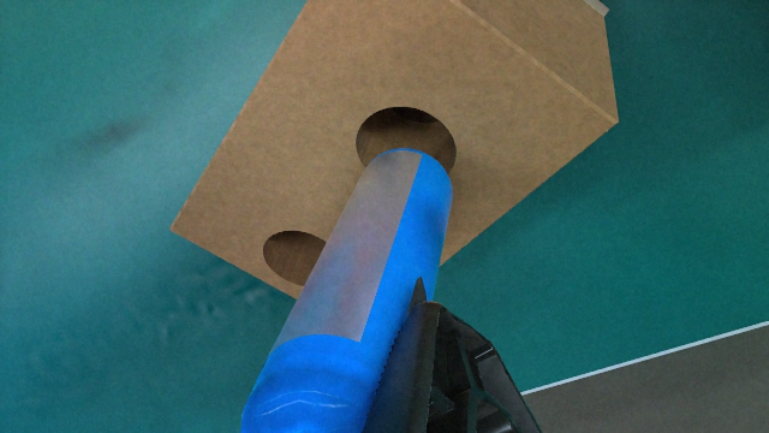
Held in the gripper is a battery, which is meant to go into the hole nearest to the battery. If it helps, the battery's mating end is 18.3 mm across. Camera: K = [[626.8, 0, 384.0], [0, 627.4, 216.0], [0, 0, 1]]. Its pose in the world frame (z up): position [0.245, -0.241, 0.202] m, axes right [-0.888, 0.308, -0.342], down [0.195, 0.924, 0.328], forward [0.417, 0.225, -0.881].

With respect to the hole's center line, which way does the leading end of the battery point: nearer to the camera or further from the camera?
further
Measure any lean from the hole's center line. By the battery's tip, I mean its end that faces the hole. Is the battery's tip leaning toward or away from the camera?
It's leaning away from the camera.
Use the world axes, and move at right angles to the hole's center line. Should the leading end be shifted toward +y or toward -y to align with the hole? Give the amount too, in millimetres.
-y, 5.3 mm
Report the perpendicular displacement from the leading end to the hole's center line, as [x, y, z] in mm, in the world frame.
[-1.4, -5.3, 2.4]
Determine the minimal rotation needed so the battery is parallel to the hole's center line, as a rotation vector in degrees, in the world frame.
[-14, 6, -3]
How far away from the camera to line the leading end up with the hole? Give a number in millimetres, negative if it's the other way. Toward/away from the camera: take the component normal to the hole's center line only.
-5.6
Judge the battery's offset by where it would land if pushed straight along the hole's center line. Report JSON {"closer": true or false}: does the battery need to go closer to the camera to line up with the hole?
{"closer": true}
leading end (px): (406, 189)
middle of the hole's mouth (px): (405, 149)
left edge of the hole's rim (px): (356, 137)
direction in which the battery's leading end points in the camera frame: [0.18, -0.47, 0.86]
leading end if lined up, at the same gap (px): (401, 165)
